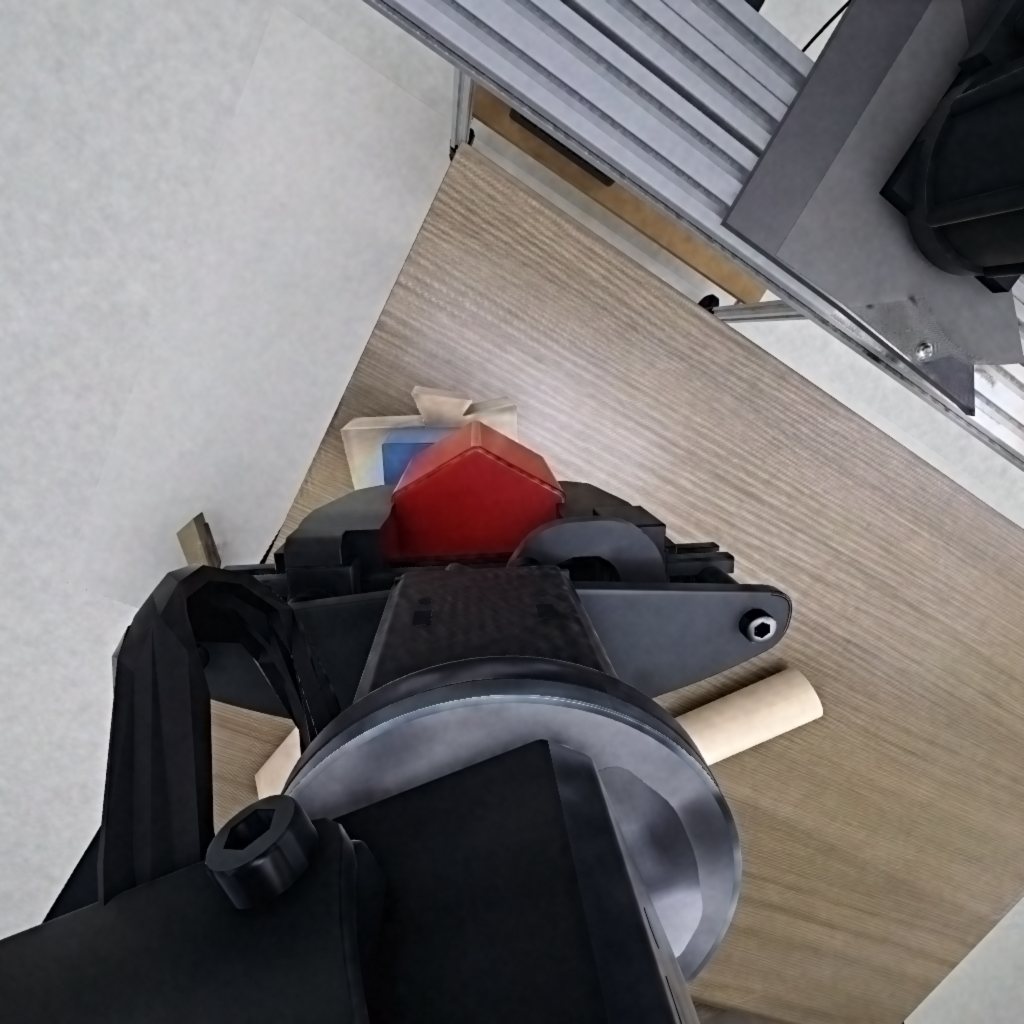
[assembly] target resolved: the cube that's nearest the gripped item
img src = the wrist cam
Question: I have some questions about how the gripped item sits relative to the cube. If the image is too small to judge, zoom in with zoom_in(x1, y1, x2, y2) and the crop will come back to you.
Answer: zoom_in(320, 320, 600, 600)
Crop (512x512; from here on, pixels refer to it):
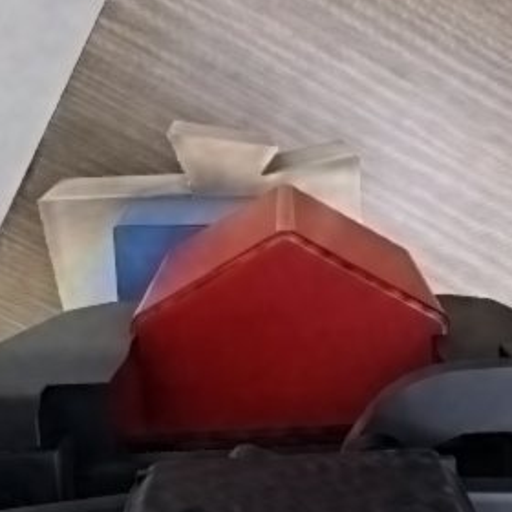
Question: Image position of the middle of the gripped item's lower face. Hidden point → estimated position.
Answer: (287, 318)
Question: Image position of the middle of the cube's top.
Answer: (209, 314)
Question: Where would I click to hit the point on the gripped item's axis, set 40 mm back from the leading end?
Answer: (289, 404)
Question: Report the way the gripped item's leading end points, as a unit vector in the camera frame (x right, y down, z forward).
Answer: [-0.07, -0.30, 0.95]
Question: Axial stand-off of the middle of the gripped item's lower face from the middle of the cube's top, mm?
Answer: 3.9 mm
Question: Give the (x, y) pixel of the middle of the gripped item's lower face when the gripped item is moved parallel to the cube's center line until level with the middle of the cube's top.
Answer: (286, 312)
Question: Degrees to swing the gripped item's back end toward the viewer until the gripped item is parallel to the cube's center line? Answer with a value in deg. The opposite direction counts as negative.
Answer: -1
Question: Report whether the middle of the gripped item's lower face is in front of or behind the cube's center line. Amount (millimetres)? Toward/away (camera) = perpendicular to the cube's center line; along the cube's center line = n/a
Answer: Behind, 0.7 mm
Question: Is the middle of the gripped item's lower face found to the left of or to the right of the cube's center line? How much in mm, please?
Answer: Right, 12.8 mm
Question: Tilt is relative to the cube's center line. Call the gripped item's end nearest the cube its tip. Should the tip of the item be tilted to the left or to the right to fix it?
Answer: The tip should be tilted to the left.
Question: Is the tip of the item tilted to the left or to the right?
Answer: The tip is tilted to the right.
